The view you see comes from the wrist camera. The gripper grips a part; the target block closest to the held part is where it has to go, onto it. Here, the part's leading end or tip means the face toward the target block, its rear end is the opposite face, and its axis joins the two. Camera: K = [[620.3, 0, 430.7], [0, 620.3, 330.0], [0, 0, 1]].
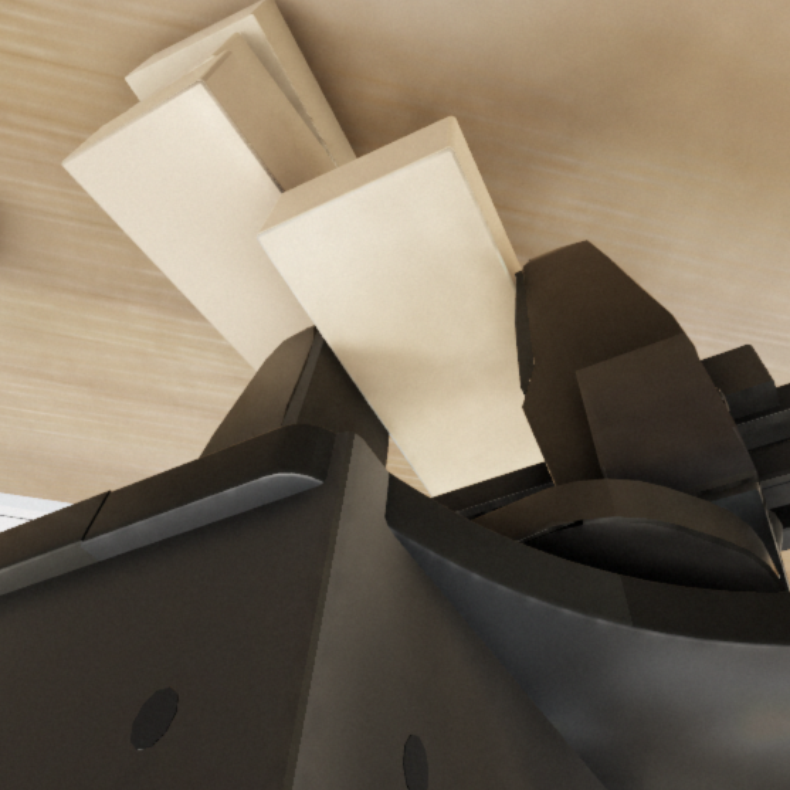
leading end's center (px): [445, 310]
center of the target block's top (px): [249, 269]
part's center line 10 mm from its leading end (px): [444, 344]
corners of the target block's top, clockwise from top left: [58, 163], [204, 77], [403, 355], [279, 399]
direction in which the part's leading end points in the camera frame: [0.04, -0.57, 0.82]
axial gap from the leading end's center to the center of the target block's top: 6.0 mm
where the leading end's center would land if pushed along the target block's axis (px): [446, 290]
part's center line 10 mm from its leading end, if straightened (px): [444, 349]
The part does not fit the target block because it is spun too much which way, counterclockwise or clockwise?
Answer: clockwise
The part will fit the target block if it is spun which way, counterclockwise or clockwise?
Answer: counterclockwise
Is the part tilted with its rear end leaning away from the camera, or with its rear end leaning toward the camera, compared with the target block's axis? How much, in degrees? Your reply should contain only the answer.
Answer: toward, 5.1°
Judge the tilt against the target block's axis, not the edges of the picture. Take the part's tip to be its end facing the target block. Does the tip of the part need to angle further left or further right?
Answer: Further left
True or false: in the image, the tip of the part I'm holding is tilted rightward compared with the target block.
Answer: True
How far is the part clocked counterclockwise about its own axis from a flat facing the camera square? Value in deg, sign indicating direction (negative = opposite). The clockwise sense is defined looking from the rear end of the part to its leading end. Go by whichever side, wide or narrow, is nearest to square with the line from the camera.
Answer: 26.3
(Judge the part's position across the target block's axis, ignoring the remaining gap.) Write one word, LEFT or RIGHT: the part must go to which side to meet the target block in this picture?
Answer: LEFT
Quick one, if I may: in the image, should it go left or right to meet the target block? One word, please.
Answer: left
